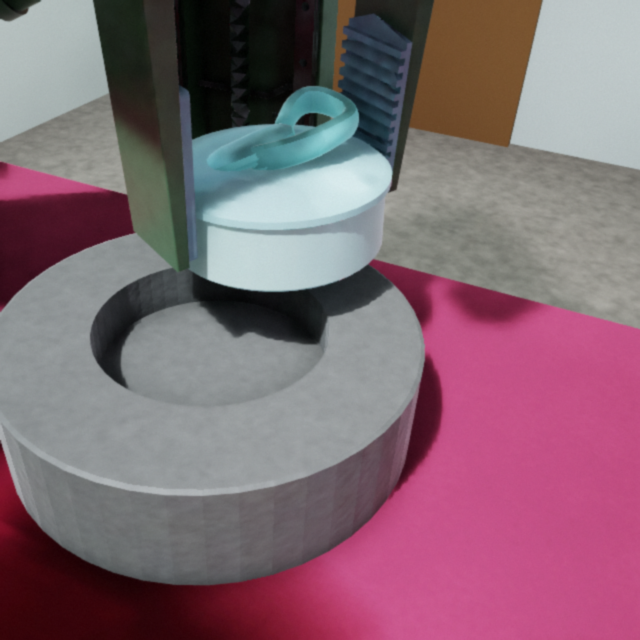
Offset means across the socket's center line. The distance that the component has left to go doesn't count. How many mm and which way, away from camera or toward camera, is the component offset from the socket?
27.3 mm away from the camera.

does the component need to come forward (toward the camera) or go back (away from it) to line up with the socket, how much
forward, 27.3 mm

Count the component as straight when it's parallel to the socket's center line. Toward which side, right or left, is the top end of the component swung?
left

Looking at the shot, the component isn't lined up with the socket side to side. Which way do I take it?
Left
